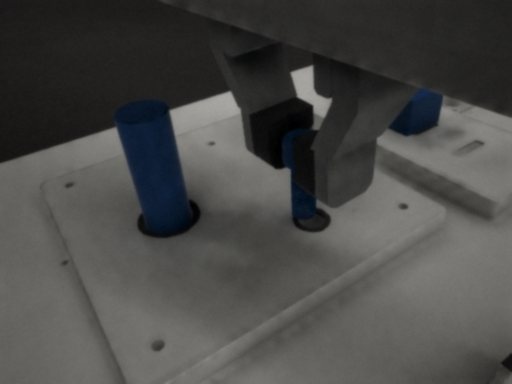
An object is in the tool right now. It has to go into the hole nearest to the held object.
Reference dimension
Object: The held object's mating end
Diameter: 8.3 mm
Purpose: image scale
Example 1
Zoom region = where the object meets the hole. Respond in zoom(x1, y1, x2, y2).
zoom(260, 160, 360, 260)
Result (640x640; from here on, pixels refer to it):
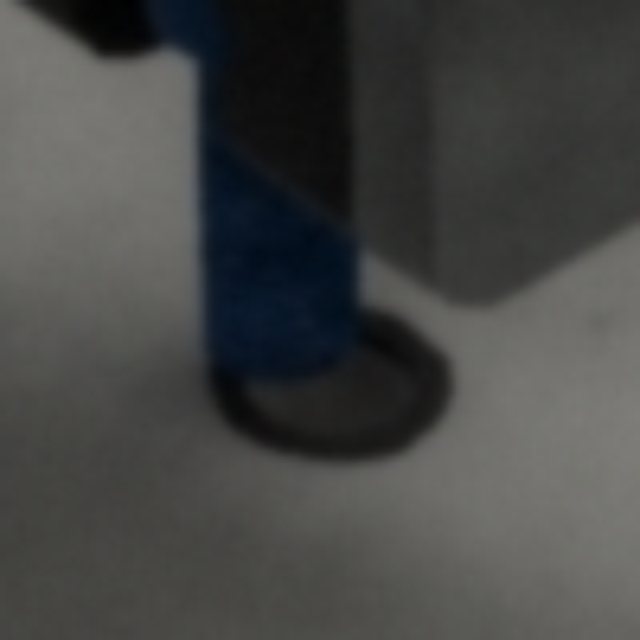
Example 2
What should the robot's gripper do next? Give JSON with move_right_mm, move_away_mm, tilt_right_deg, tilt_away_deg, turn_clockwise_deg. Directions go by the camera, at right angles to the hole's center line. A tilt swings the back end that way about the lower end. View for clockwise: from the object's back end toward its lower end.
{"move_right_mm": 2.6, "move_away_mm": -2.4, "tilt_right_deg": 0, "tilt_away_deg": 0, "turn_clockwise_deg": 0}
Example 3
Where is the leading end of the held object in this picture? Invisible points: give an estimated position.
(280, 336)
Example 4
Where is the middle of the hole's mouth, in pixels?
(329, 379)
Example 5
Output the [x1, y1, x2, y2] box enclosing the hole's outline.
[245, 327, 415, 435]
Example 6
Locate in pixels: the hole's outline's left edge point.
(244, 378)
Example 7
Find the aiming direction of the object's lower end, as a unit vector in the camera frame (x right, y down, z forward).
[0.07, 0.81, 0.58]
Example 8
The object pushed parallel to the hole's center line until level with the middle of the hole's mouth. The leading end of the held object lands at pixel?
(280, 350)
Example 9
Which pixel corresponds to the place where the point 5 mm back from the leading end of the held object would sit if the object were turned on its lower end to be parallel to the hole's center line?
(280, 260)
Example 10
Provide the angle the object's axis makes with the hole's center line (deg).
0°
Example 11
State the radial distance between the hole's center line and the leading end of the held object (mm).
3.5 mm
